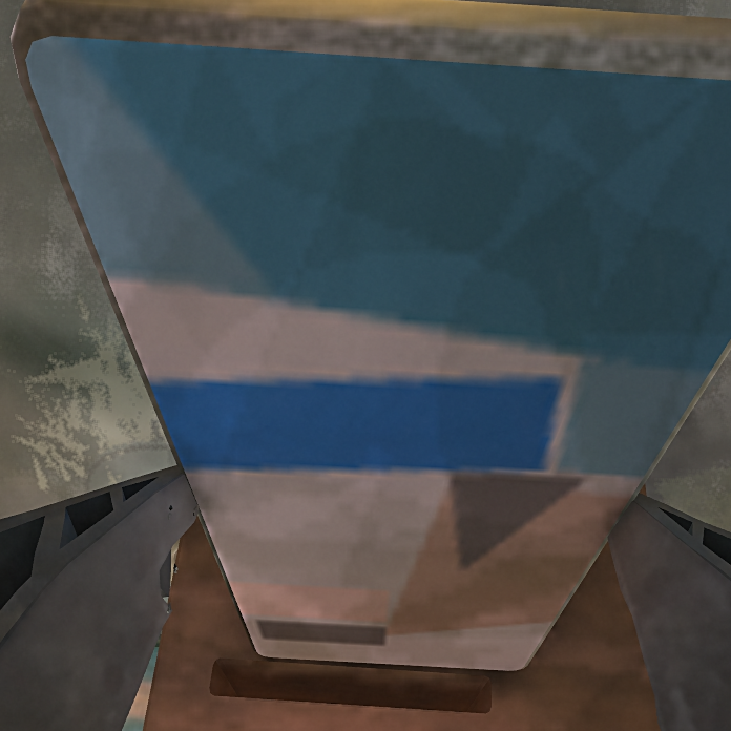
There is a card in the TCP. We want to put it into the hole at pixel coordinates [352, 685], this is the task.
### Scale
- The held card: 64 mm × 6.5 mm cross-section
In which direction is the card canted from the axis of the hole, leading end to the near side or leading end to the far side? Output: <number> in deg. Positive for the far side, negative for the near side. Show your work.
Leading end at (390, 653)
50 mm back along its center line: (403, 524)
If it were straight, that would be at (410, 540)
The difference has a component of 15.8 px to the far side
At about 5.41 px/mm, that's 15.8 / 5.41 = 2.9 mm
Its rear end leans asin(2.9 / 50) = 3° that way, so its leading end points to the near side
Answer: -3
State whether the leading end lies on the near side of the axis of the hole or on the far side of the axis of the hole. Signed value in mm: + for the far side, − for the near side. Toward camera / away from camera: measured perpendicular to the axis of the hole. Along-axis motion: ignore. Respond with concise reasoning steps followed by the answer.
Leading end at (390, 653), hole at (352, 685)
Gap along the axis ≈ 3.6 mm
Pushed straight in, it lands at (389, 659)
Its miss has a component of 30.1 px to the far side
Scale that way ≈ 3.91 px/mm
Offset = 30.1 / 3.91 = 7.7 mm
Answer: 7.7
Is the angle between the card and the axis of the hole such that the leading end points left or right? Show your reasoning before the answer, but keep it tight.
Leading end at (390, 653)
50 mm back along its center line: (403, 524)
If it were straight, that would be at (410, 540)
The difference has a component of 8.3 px left
At about 6.28 px/mm, that's 8.3 / 6.28 = 1.3 mm
Its rear end leans asin(1.3 / 50) = 1° that way, so its leading end points right
Answer: Right
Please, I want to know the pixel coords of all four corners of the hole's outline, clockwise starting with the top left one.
(214, 657), (491, 676), (491, 714), (208, 695)
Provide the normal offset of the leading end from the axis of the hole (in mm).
11.3 mm
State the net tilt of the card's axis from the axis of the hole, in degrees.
4°
